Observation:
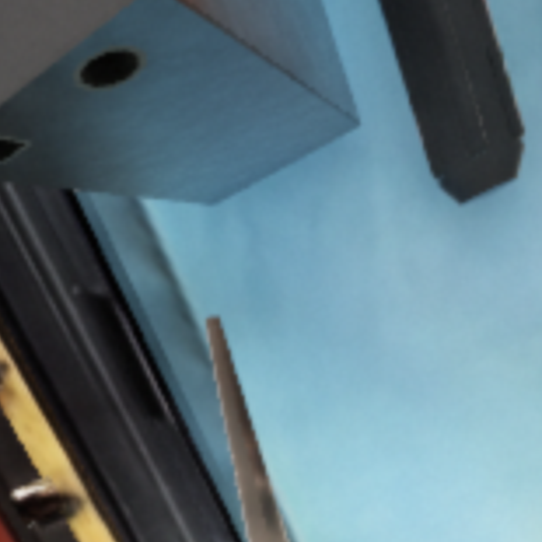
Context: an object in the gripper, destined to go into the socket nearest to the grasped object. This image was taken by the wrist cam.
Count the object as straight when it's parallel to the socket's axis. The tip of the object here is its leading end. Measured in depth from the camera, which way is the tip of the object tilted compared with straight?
Away from the camera

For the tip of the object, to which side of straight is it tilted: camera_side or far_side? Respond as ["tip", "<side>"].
["tip", "far_side"]

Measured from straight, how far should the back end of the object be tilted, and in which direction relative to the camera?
10.4°, away from the camera

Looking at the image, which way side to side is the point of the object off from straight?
Right

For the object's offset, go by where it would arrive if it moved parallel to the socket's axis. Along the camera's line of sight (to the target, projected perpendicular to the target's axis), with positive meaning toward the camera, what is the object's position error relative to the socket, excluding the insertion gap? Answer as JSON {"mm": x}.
{"mm": -1.8}

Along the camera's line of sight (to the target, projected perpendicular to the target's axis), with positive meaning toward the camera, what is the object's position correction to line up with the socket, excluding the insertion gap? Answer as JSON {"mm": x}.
{"mm": 1.8}
